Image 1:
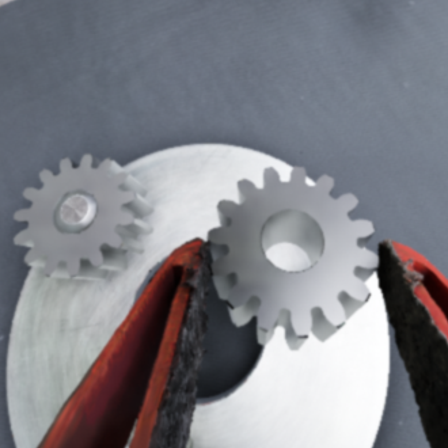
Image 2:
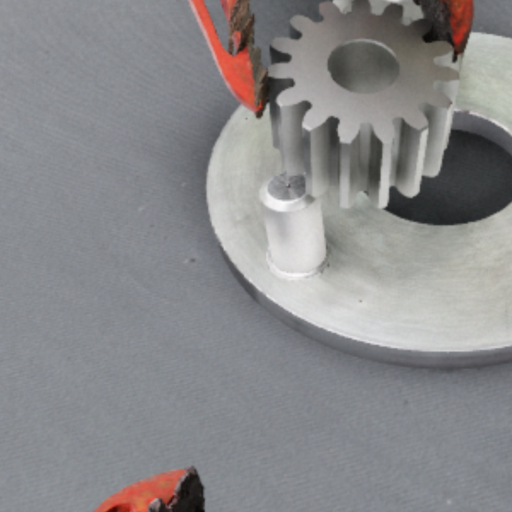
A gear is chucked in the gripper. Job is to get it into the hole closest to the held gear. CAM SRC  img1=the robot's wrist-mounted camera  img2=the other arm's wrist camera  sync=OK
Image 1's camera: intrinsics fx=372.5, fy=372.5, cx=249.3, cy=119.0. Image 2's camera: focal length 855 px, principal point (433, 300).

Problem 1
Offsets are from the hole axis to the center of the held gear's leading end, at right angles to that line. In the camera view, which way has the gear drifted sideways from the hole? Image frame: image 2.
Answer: To the left
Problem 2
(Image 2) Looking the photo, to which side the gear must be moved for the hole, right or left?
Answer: Right
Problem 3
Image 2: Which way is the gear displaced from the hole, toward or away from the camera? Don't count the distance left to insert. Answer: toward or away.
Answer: toward
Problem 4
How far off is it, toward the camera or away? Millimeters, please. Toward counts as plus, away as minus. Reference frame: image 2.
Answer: +26.8 mm
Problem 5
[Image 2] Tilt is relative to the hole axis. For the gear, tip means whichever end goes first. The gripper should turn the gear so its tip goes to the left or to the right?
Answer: So the tip goes to the right.
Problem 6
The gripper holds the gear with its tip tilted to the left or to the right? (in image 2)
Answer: The tip is tilted to the left.
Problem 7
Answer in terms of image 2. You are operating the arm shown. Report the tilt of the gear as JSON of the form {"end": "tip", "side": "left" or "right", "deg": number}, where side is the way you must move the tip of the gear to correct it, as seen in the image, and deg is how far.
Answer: {"end": "tip", "side": "right", "deg": 5}
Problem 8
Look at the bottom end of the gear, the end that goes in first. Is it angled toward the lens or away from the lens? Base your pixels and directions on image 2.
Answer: away
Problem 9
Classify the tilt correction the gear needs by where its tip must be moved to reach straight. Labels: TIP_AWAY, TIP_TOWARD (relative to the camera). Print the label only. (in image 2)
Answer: TIP_TOWARD
